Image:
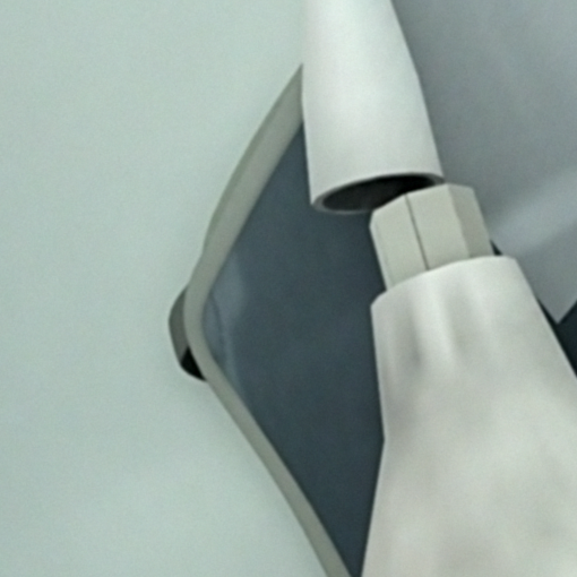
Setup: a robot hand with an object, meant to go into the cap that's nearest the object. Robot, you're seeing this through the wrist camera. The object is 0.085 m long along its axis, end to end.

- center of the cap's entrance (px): (378,194)
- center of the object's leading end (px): (421,207)
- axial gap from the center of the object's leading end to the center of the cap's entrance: 4.5 mm
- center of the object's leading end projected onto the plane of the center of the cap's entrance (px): (413,167)
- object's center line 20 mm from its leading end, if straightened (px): (457,402)

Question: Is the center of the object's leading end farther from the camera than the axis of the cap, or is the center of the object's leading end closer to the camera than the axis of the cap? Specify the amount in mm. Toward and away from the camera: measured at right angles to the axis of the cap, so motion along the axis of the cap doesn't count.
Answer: 8.4 mm closer

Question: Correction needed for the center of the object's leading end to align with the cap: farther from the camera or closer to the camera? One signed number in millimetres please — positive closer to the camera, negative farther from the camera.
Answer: -8.4

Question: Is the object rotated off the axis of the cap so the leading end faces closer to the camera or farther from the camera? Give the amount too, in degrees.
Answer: 5° farther

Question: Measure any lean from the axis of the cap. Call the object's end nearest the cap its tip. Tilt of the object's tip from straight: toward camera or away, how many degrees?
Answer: Away, 5°

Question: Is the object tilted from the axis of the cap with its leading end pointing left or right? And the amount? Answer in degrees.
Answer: 6° left

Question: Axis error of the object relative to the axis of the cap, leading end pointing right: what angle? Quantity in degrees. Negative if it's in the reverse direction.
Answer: -6

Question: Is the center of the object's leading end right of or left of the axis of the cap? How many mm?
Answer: 4.4 mm right

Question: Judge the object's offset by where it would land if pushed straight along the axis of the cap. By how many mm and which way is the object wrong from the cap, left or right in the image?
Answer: 4.4 mm right
